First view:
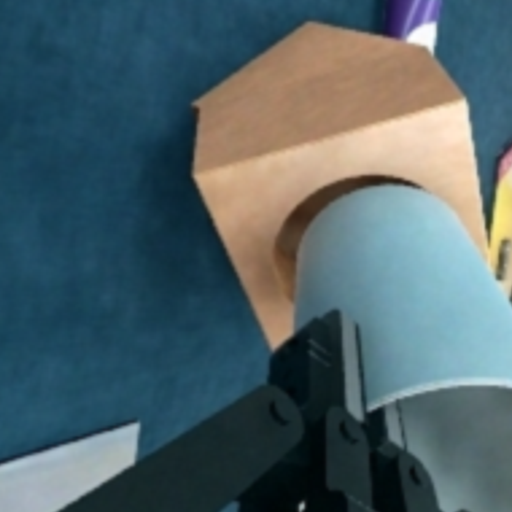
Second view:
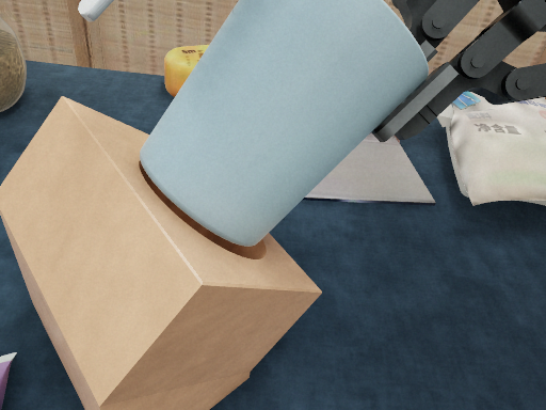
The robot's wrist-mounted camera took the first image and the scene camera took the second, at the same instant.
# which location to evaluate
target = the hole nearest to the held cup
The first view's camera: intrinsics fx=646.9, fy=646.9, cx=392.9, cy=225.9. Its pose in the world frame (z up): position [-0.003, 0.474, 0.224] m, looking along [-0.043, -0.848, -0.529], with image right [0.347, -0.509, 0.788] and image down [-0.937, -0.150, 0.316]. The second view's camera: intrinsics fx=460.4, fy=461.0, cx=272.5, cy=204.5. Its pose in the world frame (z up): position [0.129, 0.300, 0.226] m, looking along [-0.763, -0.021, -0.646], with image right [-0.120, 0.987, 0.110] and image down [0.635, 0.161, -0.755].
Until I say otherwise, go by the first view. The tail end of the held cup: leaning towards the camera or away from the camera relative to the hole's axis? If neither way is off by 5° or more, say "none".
none

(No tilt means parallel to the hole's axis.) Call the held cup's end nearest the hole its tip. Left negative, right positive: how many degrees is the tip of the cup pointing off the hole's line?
2°

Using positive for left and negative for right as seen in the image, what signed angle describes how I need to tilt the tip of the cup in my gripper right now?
2°
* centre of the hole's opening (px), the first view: [365, 255]
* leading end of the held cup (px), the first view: [382, 255]
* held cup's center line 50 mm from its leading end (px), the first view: [405, 347]
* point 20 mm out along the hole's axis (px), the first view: [374, 287]
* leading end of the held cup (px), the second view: [199, 198]
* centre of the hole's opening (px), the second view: [206, 205]
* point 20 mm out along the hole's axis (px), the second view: [233, 172]
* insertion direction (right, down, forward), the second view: [-0.63, 0.75, 0.19]
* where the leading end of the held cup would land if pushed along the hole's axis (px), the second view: [196, 201]
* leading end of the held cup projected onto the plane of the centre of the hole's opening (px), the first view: [381, 252]
